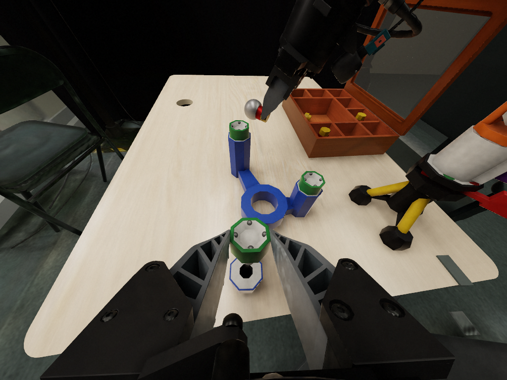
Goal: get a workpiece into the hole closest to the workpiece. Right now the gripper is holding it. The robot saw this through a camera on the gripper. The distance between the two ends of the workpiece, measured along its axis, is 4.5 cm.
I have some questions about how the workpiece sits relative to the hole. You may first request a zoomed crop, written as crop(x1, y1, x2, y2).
crop(200, 200, 300, 300)
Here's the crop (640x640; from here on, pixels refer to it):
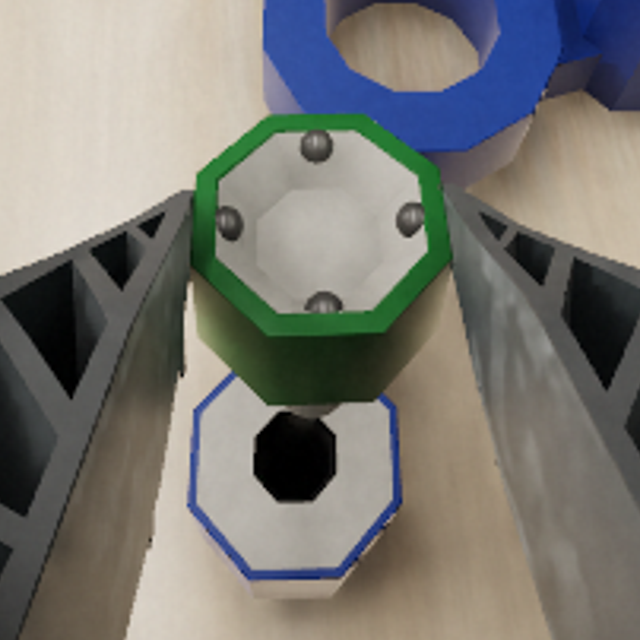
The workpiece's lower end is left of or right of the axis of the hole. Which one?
Right
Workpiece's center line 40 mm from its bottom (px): x=319, y=236
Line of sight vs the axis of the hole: 10°
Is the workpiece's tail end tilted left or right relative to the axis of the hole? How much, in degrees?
0°
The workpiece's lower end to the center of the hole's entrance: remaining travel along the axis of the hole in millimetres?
Can't tell exactly from nearly end-on: roughly 18 to 38 mm. A look from the side would settle it.
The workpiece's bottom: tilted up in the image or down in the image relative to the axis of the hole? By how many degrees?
Down, 12°
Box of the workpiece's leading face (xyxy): [276, 351, 347, 422]
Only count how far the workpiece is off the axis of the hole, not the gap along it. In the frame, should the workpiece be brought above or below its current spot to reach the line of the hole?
Below
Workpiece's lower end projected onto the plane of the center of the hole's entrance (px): x=306, y=432
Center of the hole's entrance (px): x=295, y=455
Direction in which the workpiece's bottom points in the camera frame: [-0.04, 0.75, 0.66]
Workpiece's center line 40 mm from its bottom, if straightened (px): x=320, y=301
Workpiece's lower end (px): x=311, y=386
